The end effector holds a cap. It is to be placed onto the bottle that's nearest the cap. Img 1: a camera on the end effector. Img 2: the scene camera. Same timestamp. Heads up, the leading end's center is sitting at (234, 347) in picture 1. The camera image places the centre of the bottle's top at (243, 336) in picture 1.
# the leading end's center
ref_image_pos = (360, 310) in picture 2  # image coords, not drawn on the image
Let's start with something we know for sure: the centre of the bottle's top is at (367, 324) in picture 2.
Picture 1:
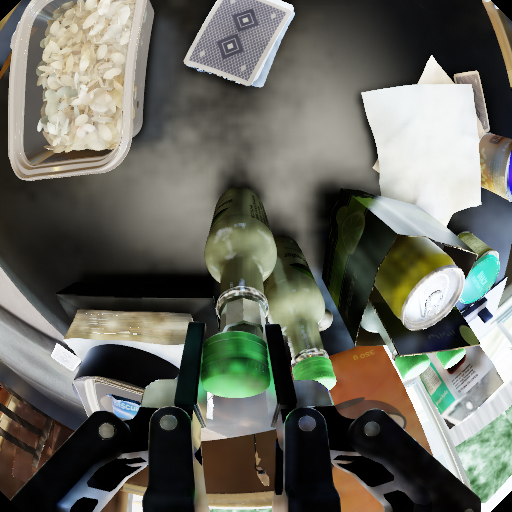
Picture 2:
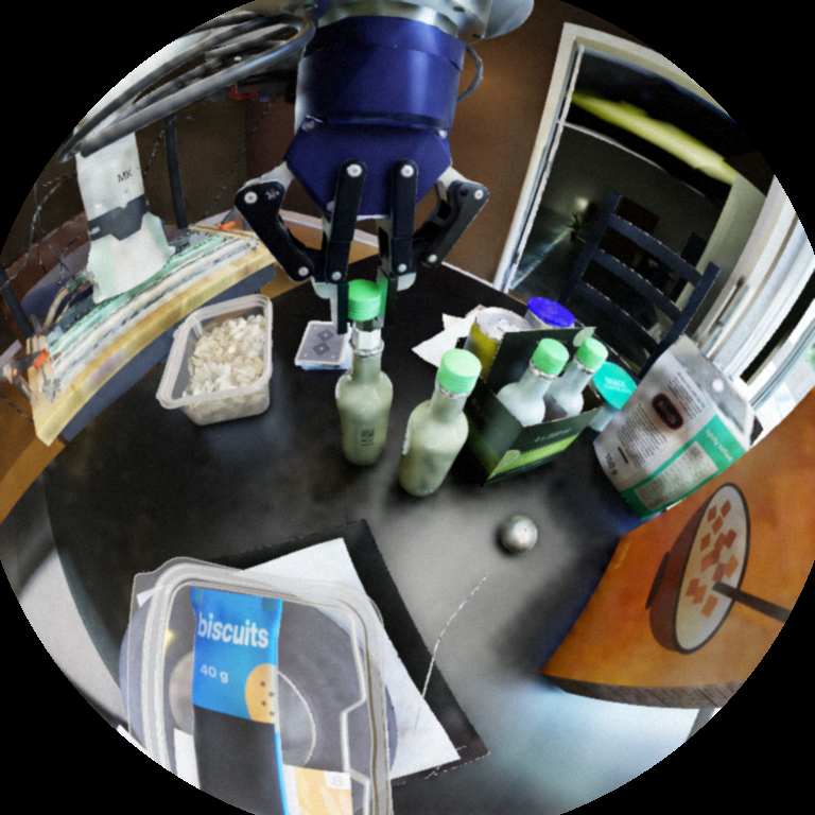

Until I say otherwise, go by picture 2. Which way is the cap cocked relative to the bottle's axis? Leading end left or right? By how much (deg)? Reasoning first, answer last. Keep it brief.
Leading end at (360, 310)
10 mm back along its center line: (360, 298)
If it were straight, that would be at (360, 297)
The difference has a component of 0.4 px right
At about 1.56 px/mm, that's 0.4 / 1.56 = 0.3 mm
Its rear end leans asin(0.3 / 10) = 2° that way, so its leading end points left
So: 2 degrees left

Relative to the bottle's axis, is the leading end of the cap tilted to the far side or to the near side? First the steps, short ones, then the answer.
If it were straight, the cap would be seen about 57° from end-on
It's seen about 52° from end-on
Its rear end leans 57 - 52 = 5° to the near side, so its leading end points to the far side
So: Far side

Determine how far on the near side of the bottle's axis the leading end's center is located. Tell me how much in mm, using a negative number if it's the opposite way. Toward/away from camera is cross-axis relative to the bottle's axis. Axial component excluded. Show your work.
Picture 2: leading end at (360, 310), bottle at (367, 324)
Picture 1: leading end at (234, 347), bottle at (243, 336)
Let g be the gap along the axis, d the offset away from picture 2's camera, and s the offset to the right in picture 2
s ≈ -5.0 mm
In picture 2 it looks 9.5 mm out along the axis: 0.81 g + 0.59 d + 0.01 s = 9.5
In picture 1 it looks 4.2 mm out along the axis: 0.77 g - 0.6 d + 0.21 s = 4.2
Solving: g = 9.4 mm, d = 3.3 mm
So: -3.3

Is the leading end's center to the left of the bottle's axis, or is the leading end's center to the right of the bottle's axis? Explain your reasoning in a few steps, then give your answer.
Leading end at (360, 310), bottle at (367, 324)
Gap along the axis ≈ 9.4 mm
Pushed straight on, it lands at (359, 321)
Its miss has a component of 7.4 px left
Scale that way ≈ 1.47 px/mm
Offset = 7.4 / 1.47 = 5.0 mm
So: Left
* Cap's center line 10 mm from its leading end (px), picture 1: (235, 369)
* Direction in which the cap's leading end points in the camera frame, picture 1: [-0.06, -0.59, 0.81]
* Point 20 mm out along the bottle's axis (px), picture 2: (368, 299)
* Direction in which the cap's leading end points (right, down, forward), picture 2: [-0.16, 0.54, 0.82]
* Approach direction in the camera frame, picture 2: [-0.13, 0.62, 0.78]
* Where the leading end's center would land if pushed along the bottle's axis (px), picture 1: (234, 329)

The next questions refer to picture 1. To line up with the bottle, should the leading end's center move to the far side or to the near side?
Far side

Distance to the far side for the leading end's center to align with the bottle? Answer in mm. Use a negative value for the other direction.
4.7
